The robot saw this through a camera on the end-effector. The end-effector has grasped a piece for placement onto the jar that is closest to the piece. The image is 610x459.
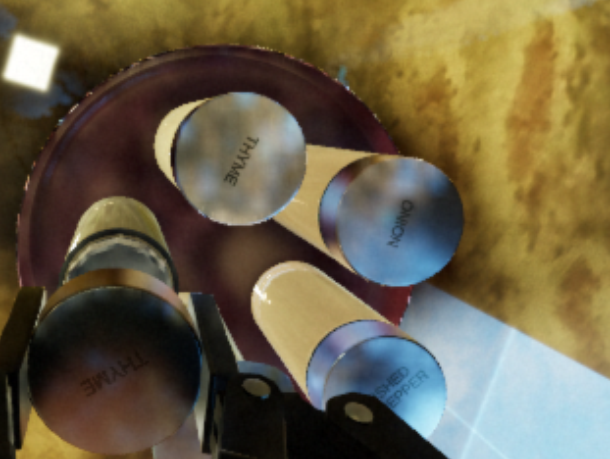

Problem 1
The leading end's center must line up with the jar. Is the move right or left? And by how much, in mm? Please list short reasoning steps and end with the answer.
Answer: Leading end at (115, 347), jar at (118, 299)
Gap along the axis ≈ 35.8 mm
Pushed straight on, it lands at (115, 299)
Its miss has a component of 2.9 px left
Scale that way ≈ 2.99 px/mm
Offset = 2.9 / 2.99 = 1.0 mm
Answer: Right, 1.0 mm

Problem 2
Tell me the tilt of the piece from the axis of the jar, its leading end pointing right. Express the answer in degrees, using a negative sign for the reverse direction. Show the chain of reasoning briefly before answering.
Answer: Leading end at (115, 347)
10 mm back along its center line: (114, 366)
If it were straight, that would be at (114, 365)
The difference has a component of 0.7 px left
At about 4.11 px/mm, that's 0.7 / 4.11 = 0.2 mm
Its back end leans asin(0.2 / 10) = 1° that way, so its leading end points right
Answer: 1

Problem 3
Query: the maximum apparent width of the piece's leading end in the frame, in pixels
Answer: 165 px

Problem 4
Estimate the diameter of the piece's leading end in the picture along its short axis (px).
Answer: 157 px
